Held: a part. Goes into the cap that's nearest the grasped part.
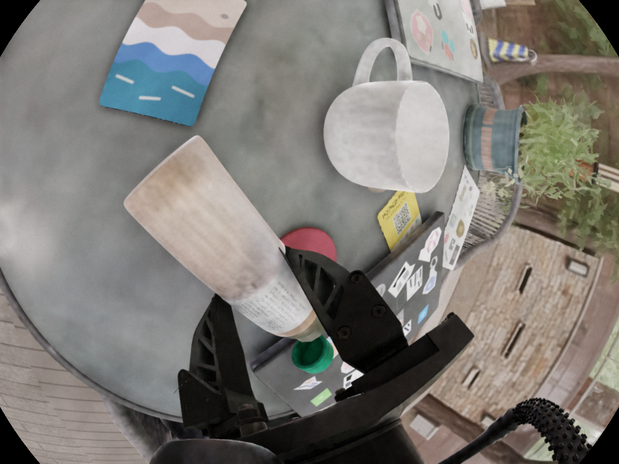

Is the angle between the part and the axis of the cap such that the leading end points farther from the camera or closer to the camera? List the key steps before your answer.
Leading end at (308, 323)
50 mm back along its center line: (277, 294)
If it were straight, that would be at (273, 291)
The difference has a component of 4.8 px closer to the camera
At about 0.77 px/mm, that's 4.8 / 0.77 = 6.2 mm
Its rear end leans asin(6.2 / 50) = 7° that way, so its leading end points farther from the camera
Final answer: Farther

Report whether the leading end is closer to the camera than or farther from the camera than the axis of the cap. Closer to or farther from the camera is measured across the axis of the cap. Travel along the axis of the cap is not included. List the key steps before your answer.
Leading end at (308, 323), cap at (308, 350)
Gap along the axis ≈ 34.3 mm
Pushed straight in, it lands at (327, 340)
Its miss has a component of 8.5 px closer to the camera
Scale that way ≈ 0.78 px/mm
Offset = 8.5 / 0.78 = 10.9 mm
Final answer: Closer

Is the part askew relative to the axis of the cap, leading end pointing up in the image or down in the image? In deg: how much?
1° up

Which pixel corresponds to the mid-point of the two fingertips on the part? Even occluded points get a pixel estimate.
(249, 262)

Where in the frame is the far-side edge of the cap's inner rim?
(298, 341)

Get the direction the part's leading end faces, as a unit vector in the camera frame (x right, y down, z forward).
[0.46, 0.67, 0.58]

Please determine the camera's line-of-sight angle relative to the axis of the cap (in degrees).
41

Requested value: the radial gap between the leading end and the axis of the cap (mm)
22.3
